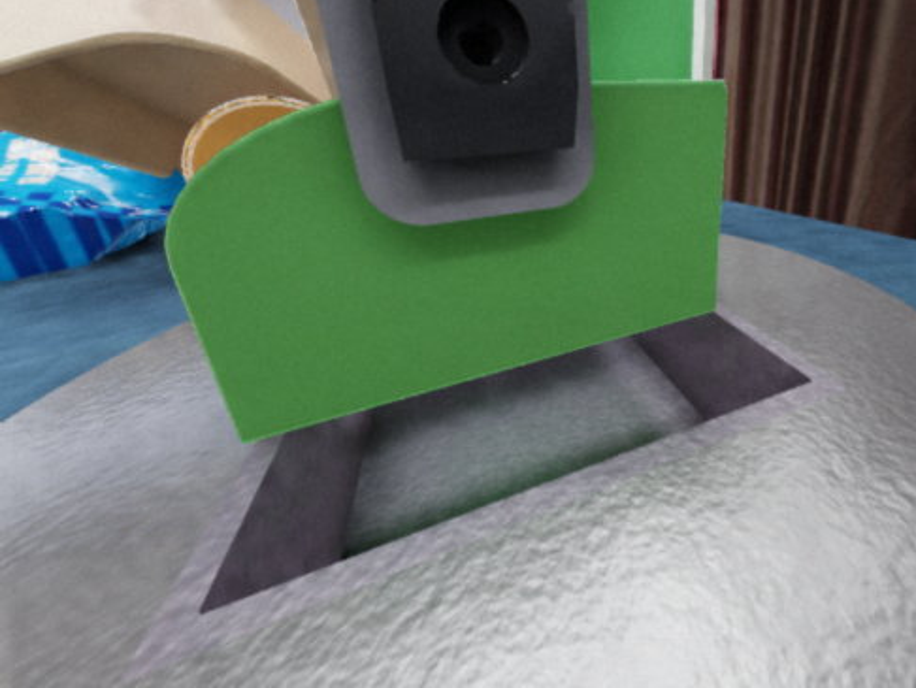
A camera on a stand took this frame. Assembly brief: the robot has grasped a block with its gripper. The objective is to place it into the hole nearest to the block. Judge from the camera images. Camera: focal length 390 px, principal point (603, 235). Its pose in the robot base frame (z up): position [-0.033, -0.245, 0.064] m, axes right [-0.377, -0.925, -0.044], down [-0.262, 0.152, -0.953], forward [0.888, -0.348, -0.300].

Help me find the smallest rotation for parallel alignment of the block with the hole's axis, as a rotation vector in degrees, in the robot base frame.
[0, 1, 0]
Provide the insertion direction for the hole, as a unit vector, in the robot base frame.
[0.00, 0.00, -1.00]
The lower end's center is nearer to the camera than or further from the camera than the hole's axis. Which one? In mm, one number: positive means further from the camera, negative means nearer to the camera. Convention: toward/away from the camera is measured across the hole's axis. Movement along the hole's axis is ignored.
14.6
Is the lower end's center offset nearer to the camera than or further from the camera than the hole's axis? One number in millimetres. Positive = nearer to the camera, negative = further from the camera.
-14.6
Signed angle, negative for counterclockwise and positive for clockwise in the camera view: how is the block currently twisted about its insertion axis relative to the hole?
-2°
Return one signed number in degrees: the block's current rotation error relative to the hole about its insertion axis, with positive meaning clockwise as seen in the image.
-2
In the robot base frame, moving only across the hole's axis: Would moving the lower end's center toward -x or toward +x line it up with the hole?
-x
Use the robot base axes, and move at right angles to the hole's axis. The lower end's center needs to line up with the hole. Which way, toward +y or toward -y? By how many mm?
-y, 3.2 mm
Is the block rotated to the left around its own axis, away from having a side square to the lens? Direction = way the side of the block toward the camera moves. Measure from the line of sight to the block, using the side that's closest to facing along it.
No
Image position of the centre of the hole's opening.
(526, 324)
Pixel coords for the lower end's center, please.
(494, 279)
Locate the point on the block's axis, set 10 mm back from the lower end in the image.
(488, 233)
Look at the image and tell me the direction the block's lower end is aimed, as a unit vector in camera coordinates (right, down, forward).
[0.04, 0.95, 0.31]
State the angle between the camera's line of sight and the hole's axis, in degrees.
61°
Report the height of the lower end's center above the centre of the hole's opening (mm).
3.4 mm
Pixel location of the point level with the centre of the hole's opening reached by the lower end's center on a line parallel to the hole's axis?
(496, 294)
